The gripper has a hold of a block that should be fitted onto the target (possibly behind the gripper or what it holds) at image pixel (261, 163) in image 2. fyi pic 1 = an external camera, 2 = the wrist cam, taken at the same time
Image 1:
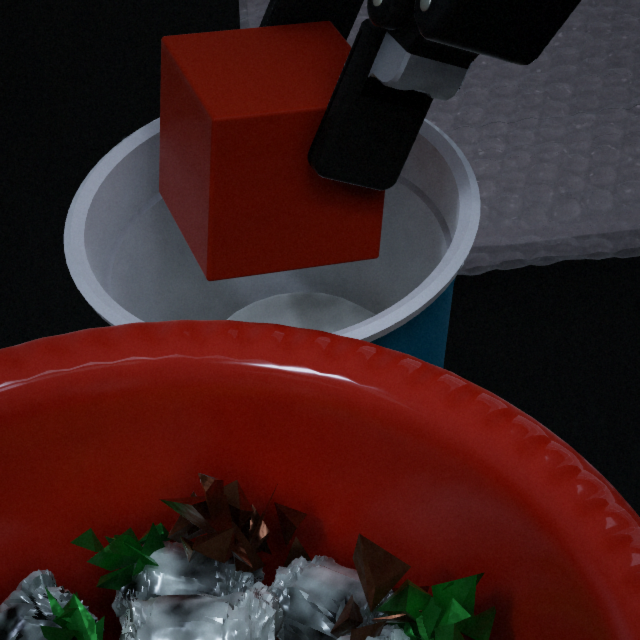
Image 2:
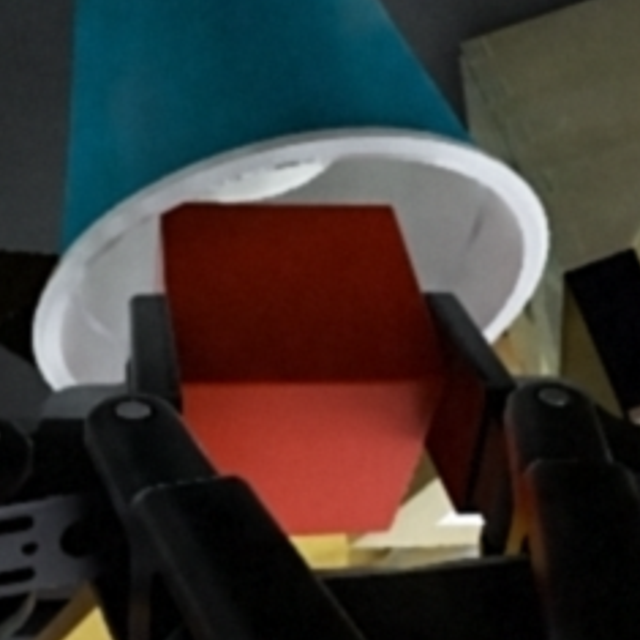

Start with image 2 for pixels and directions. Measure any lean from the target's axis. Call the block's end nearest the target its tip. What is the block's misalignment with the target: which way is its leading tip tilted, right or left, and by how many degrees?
Right, 3 degrees
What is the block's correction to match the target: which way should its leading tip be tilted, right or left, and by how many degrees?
Left, 3 degrees
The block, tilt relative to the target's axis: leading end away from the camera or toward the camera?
Away
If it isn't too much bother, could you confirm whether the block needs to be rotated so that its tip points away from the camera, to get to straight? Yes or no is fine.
No
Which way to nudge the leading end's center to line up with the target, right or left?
Right
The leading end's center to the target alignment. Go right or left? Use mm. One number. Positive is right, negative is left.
+5.7
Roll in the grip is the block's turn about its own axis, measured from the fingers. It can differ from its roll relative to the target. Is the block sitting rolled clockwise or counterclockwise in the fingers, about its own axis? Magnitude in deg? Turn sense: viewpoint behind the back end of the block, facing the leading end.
Clockwise, 1°
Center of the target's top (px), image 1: [291, 327]
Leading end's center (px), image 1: [266, 225]
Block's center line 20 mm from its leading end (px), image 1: [270, 154]
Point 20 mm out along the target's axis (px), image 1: [283, 271]
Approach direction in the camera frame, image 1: [0.09, 0.72, 0.69]
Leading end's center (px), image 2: [264, 288]
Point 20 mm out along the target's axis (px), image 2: [280, 236]
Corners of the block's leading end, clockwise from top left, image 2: [159, 199], [393, 202], [352, 363], [147, 363]
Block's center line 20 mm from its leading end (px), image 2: [276, 364]
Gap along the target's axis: 31.4 mm
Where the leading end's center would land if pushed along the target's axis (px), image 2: [235, 169]
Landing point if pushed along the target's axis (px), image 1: [279, 316]
